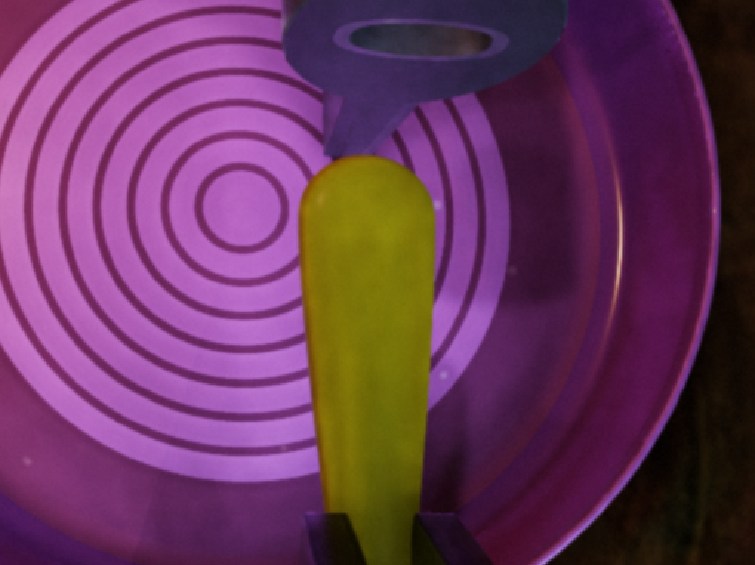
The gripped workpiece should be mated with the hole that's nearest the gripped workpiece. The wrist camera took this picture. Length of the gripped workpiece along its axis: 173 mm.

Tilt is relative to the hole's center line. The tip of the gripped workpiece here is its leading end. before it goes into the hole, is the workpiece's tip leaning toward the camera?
yes
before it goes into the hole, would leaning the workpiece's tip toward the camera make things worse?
yes
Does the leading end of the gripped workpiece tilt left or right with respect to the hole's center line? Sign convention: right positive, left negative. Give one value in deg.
+1
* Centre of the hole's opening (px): (421, 40)
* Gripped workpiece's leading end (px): (365, 155)
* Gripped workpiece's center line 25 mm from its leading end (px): (367, 306)
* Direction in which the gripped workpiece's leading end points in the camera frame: [-0.01, -1.00, 0.02]
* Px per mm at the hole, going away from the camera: 3.1
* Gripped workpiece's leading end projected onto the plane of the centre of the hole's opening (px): (363, 44)
